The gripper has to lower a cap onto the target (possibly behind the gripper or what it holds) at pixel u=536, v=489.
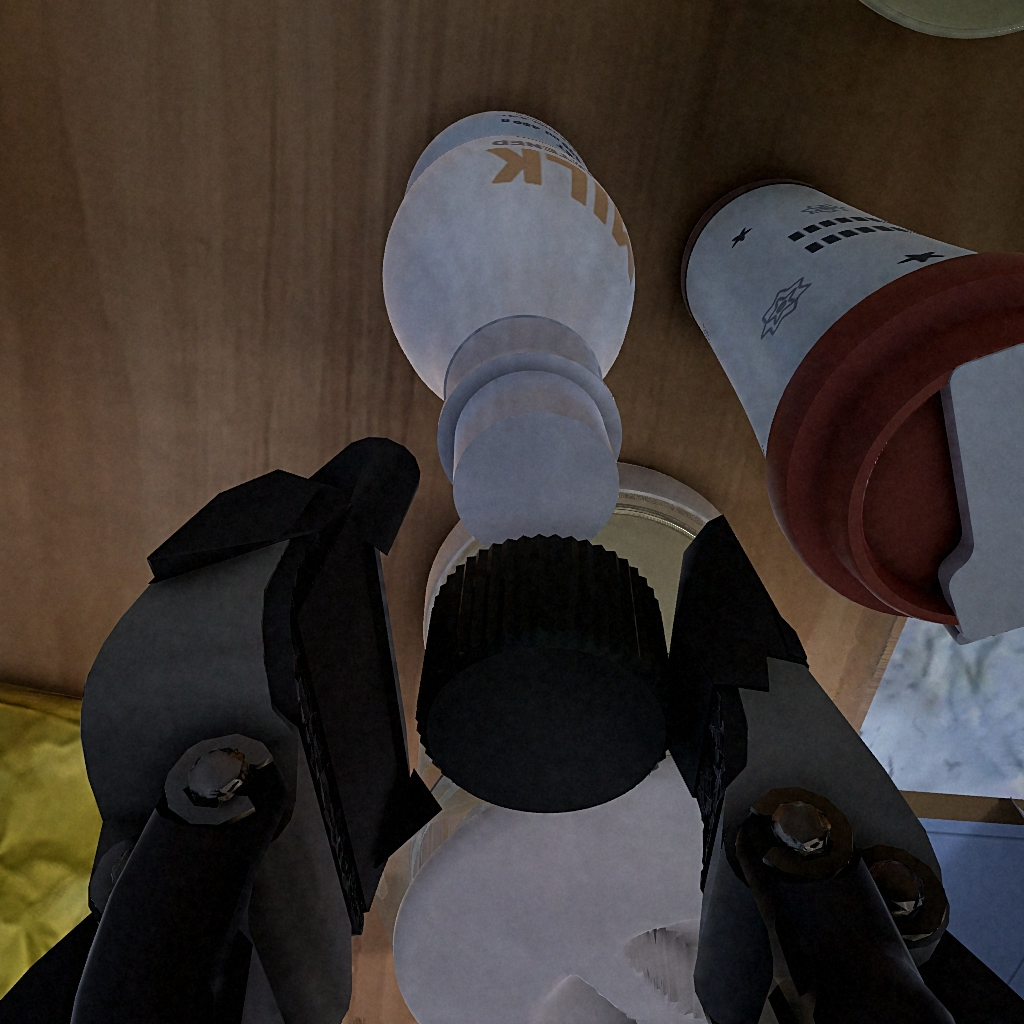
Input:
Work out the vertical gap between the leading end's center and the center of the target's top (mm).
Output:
25.2 mm
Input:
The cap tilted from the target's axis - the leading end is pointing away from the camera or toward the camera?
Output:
Toward
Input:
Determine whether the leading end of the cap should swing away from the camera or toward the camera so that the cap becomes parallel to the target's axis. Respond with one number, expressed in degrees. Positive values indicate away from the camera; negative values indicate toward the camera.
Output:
4
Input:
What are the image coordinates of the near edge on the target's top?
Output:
(526, 412)
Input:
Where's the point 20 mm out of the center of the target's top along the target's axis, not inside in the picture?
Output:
(545, 557)
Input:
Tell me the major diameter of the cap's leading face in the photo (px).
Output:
230 px
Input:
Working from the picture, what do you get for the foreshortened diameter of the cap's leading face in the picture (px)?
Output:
174 px
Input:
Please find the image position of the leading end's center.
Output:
(545, 627)
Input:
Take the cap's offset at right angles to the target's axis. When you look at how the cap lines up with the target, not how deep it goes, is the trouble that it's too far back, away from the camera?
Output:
Yes
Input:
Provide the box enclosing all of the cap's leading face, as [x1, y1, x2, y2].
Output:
[431, 533, 661, 708]
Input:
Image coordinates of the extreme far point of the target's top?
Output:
(544, 559)
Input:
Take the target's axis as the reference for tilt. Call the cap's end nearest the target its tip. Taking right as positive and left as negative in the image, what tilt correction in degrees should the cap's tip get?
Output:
-5°
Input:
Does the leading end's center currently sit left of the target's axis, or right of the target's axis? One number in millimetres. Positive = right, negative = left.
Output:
-1.1
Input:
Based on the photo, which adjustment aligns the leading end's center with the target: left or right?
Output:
Right
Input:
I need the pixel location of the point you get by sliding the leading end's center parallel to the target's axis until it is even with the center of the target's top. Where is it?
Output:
(534, 533)
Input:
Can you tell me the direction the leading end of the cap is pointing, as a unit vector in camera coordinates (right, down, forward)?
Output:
[0.03, -0.56, 0.83]
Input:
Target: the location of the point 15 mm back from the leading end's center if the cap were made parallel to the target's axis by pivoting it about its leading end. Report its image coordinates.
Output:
(554, 700)
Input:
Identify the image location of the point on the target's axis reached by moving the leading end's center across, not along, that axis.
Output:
(548, 578)
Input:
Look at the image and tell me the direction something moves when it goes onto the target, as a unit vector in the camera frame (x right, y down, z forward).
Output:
[-0.04, -0.49, 0.87]
